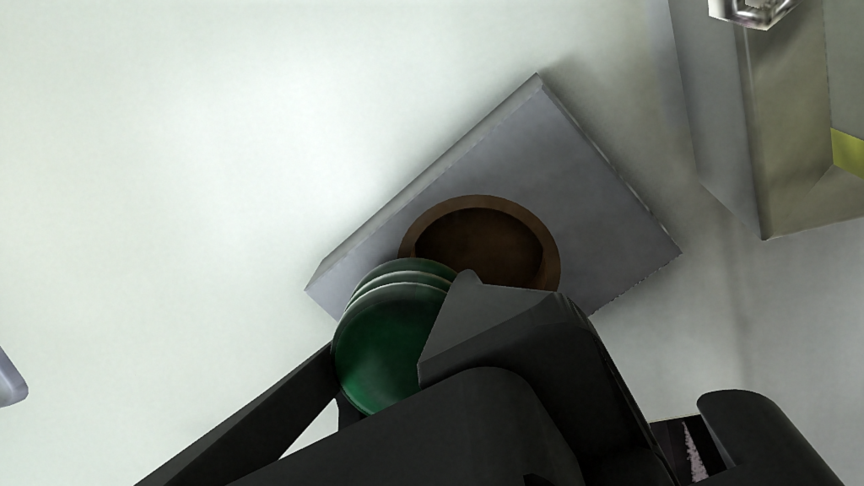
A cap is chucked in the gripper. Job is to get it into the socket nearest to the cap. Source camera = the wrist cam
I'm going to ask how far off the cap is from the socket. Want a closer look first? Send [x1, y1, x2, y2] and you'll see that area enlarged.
[250, 46, 690, 486]
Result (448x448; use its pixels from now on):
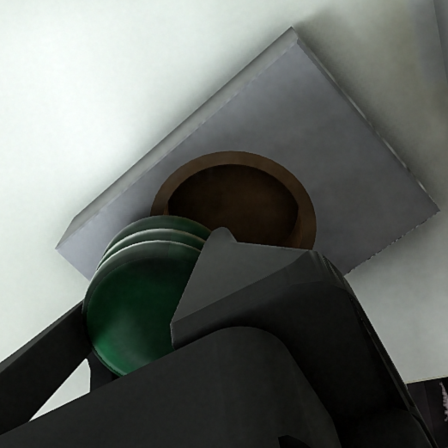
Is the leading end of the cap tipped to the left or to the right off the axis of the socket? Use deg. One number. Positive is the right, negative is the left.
-2
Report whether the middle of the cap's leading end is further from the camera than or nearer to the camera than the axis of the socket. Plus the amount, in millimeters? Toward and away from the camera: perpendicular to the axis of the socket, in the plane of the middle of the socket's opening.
Further, 12.3 mm
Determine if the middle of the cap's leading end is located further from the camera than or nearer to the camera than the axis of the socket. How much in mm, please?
Further, 12.3 mm
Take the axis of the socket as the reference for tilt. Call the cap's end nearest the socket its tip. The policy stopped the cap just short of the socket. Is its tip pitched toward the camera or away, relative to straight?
Its tip is pitched away from the camera.
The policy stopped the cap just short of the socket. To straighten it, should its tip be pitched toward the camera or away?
Its tip should be pitched toward the camera.
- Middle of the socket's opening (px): [231, 229]
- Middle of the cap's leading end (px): [167, 277]
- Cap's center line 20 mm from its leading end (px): [160, 318]
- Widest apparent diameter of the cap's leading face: 136 px
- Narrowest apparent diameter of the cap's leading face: 121 px
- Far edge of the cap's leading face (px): [160, 335]
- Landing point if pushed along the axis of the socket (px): [170, 263]
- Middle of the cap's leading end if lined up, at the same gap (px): [231, 242]
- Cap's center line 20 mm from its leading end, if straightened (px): [157, 324]
